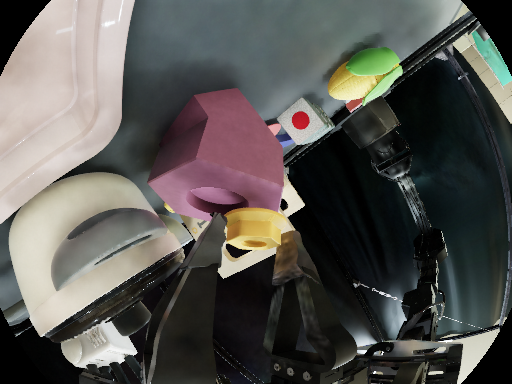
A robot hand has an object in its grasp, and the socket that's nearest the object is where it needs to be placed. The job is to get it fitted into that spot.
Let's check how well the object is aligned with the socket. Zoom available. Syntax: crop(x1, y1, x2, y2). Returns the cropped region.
crop(110, 100, 350, 340)
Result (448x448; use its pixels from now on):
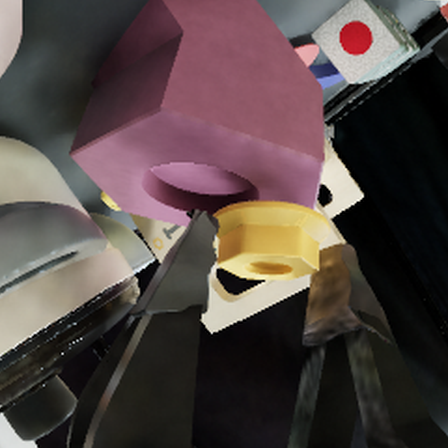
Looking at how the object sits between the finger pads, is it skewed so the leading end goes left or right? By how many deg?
0 degrees
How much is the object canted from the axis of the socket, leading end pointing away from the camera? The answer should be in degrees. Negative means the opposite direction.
3
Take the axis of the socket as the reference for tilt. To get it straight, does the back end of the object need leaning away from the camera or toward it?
Away from the camera
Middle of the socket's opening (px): (199, 192)
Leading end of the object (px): (270, 226)
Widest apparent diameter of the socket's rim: 120 px
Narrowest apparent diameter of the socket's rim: 49 px
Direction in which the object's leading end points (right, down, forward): [0.04, -0.85, 0.52]
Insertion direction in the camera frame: [0.05, -0.88, 0.47]
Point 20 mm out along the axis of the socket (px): (190, 257)
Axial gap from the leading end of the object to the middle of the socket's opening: 9 mm
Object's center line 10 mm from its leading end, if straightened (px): (268, 259)
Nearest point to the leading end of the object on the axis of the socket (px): (195, 219)
